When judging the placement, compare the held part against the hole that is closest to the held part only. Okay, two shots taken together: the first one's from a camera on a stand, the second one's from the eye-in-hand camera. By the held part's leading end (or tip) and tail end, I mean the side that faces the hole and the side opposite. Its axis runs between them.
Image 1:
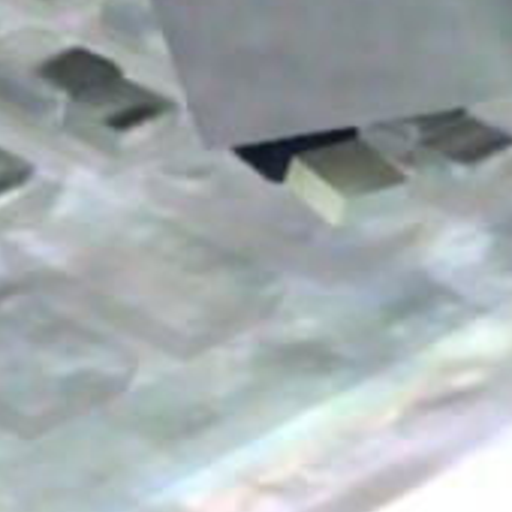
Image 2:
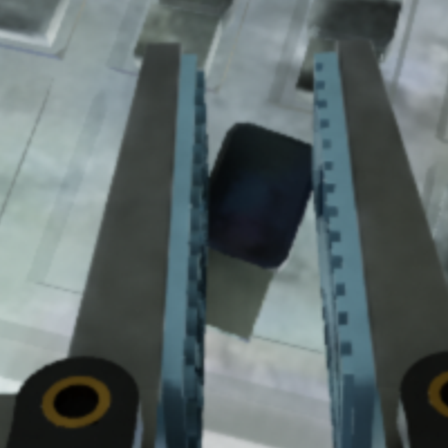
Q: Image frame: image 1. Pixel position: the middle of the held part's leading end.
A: (290, 163)
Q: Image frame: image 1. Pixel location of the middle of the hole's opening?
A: (283, 189)
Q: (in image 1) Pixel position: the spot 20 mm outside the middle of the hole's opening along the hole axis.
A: (295, 52)
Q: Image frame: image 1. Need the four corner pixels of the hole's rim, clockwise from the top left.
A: (135, 165), (234, 120), (432, 214), (335, 263)
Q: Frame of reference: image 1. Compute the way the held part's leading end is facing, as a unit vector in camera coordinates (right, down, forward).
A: [-0.29, 0.81, 0.50]
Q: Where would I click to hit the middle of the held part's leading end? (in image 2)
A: (245, 235)
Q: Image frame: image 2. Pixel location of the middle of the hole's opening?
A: (293, 233)
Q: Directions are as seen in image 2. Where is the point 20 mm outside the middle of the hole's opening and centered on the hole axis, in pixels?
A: (291, 175)
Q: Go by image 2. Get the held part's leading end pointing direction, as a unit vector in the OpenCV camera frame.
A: [0.01, 0.28, 0.96]
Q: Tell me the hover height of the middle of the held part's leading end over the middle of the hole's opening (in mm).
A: 8
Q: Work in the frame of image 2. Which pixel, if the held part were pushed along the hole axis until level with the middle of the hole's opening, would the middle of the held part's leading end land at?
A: (247, 256)
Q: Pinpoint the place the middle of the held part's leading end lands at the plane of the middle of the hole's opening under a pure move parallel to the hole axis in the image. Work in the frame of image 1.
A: (285, 218)
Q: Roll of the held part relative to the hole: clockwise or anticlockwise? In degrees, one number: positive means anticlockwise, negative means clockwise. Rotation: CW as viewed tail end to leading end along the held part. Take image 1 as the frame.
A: -6
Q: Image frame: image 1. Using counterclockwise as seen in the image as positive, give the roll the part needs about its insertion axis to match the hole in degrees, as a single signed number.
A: 6
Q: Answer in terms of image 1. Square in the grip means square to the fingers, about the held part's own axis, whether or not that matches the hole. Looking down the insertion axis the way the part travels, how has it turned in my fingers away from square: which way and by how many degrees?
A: Clockwise, 21 degrees
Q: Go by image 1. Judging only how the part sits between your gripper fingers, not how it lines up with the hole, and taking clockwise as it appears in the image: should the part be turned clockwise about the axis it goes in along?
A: No
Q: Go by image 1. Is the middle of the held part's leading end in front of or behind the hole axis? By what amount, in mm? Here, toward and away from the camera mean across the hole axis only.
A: 8 mm in front
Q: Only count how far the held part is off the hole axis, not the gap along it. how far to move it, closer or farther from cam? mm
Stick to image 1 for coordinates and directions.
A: farther, 8 mm
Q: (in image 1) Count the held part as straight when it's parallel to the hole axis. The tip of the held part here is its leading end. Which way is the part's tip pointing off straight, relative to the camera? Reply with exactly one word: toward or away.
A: away
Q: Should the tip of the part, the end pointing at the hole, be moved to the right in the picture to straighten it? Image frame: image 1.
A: Yes
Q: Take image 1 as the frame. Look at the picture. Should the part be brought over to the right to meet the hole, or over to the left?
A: left
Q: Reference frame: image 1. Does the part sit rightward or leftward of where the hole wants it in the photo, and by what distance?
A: Rightward, 1 mm
